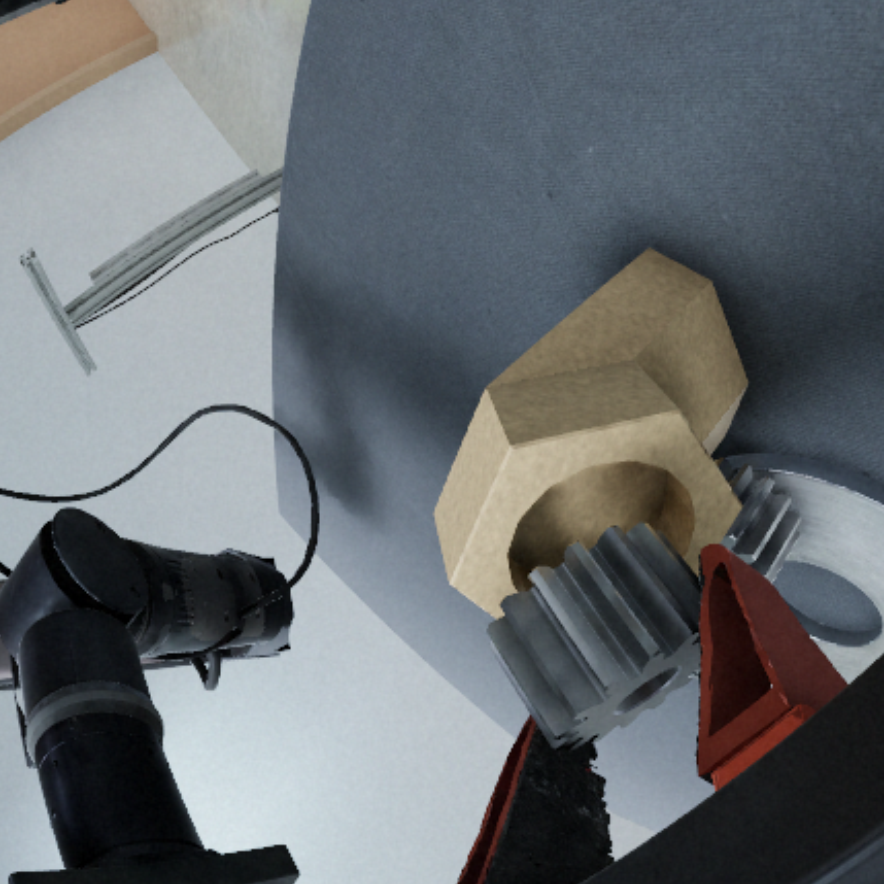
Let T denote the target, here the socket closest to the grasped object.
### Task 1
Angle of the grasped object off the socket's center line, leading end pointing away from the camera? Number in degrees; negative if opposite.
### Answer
-21.3
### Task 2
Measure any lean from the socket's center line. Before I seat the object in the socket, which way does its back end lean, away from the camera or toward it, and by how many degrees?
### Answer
Away from the camera, by 21.3 degrees.
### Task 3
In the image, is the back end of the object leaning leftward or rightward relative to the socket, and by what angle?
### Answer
Rightward, 8.1°
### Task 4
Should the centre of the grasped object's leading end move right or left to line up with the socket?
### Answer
right
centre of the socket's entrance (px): (605, 546)
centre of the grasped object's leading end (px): (577, 591)
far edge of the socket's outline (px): (632, 604)
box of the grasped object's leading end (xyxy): [486, 521, 660, 652]
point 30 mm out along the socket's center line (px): (660, 644)
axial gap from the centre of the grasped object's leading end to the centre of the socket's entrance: 9.4 mm
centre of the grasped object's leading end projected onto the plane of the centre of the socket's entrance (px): (563, 563)
